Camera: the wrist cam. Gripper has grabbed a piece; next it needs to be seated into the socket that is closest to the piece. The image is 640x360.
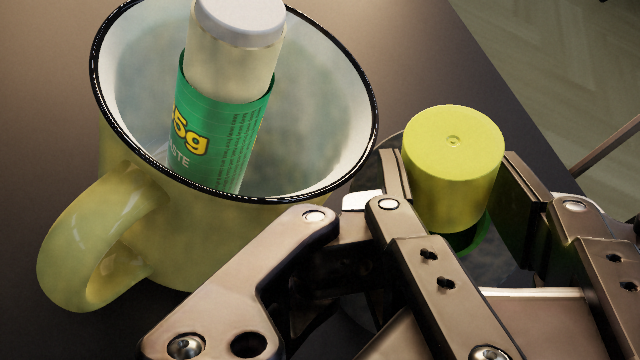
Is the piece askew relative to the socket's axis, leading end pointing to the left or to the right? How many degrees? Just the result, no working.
2° left

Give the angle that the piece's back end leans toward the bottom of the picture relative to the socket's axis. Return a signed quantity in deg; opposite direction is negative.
-20

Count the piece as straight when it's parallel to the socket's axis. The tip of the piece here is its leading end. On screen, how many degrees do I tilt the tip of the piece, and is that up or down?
20°, up

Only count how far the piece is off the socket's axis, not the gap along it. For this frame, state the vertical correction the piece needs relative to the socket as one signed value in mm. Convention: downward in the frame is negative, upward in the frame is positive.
-2.3 mm

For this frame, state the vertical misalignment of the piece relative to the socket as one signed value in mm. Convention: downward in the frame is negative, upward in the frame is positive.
+2.3 mm
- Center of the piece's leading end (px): (441, 195)
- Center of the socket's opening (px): (438, 209)
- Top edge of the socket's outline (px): (435, 164)
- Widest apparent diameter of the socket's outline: 96 px
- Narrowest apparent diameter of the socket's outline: 90 px
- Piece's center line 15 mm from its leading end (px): (446, 169)
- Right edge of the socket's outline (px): (486, 207)
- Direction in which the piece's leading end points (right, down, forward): [0.06, 0.58, 0.81]

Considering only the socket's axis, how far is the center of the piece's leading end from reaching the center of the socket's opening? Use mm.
Hard to tell from nearly end-on: probably 3 to 23 mm. A look from the side would settle it.
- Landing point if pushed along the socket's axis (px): (437, 202)
